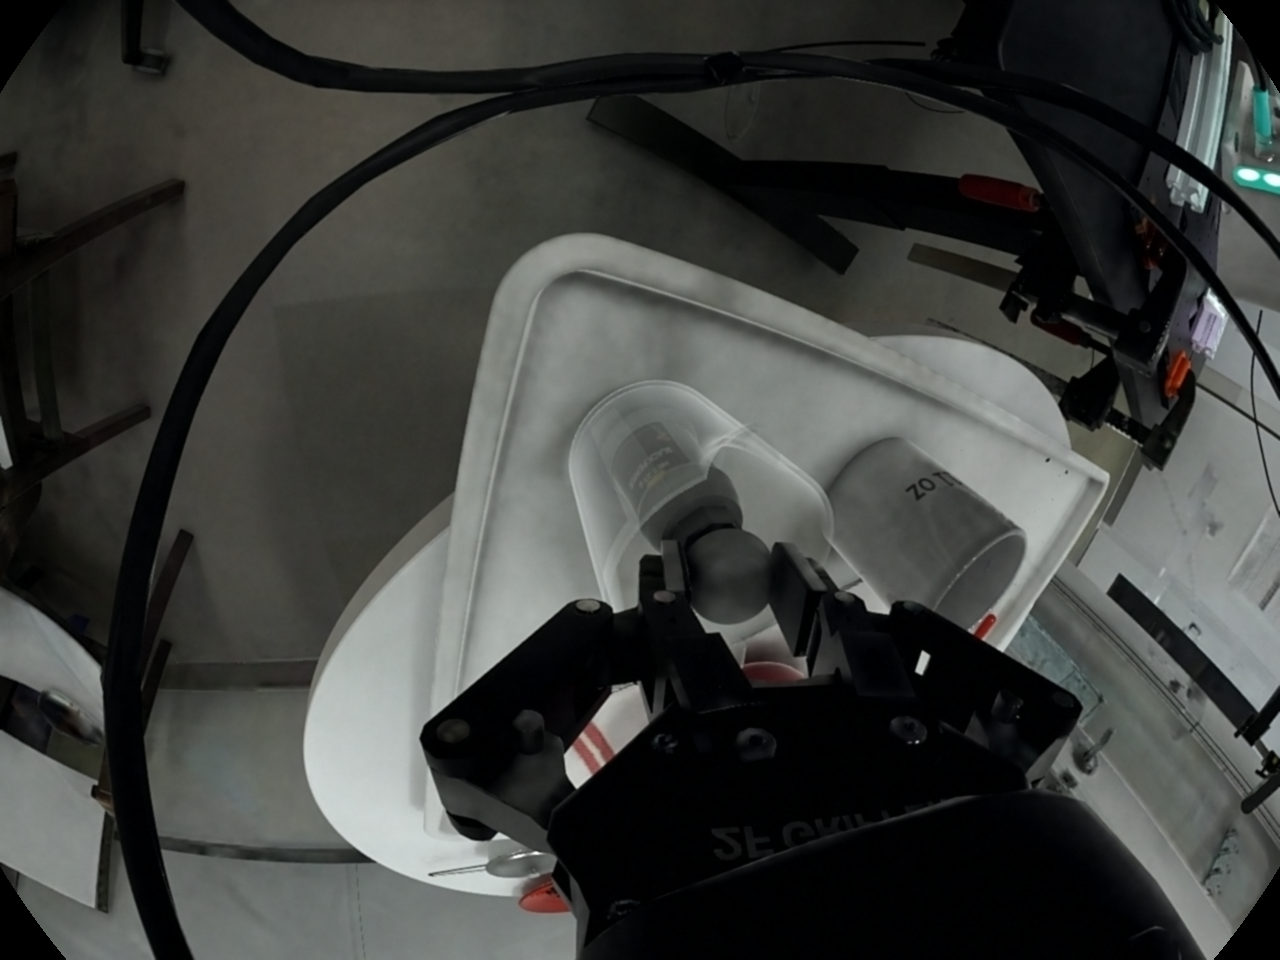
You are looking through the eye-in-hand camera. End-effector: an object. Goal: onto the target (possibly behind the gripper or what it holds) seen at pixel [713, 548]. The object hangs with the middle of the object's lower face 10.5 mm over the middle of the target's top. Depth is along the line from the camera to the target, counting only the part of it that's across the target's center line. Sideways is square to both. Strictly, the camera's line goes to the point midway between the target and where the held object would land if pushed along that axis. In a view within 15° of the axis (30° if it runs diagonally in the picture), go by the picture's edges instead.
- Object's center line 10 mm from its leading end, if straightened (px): (740,593)
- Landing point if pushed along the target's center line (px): (713,553)
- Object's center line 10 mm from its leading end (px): (732,586)
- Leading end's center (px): (727,572)
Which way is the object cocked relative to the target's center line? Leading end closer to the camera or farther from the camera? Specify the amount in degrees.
Farther, 24°
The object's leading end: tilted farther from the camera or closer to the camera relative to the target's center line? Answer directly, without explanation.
Farther
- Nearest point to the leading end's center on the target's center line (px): (726,567)
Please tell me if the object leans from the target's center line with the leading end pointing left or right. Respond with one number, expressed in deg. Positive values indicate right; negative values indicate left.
6
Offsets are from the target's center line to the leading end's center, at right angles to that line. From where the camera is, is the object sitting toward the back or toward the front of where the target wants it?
back
